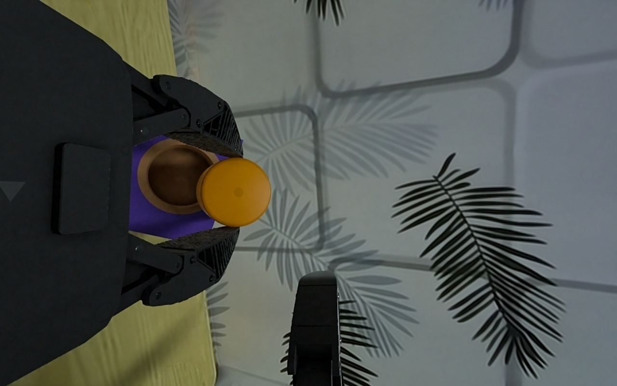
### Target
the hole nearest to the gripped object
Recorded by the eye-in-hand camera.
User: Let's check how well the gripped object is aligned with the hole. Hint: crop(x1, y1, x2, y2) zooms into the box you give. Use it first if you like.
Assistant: crop(60, 80, 300, 320)
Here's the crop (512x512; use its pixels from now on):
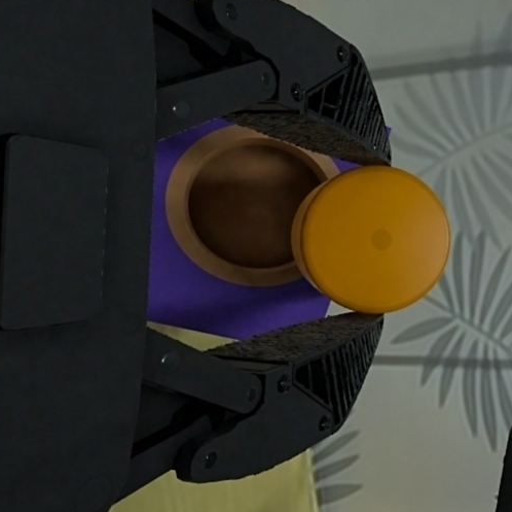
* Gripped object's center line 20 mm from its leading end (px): (371, 238)
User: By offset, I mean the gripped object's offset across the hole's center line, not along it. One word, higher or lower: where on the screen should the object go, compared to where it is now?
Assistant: higher
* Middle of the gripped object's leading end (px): (360, 237)
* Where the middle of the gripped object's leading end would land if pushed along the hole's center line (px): (351, 237)
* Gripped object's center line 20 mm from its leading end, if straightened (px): (371, 238)
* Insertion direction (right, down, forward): [-0.50, -0.02, 0.87]
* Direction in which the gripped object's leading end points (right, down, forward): [-0.50, -0.02, 0.87]
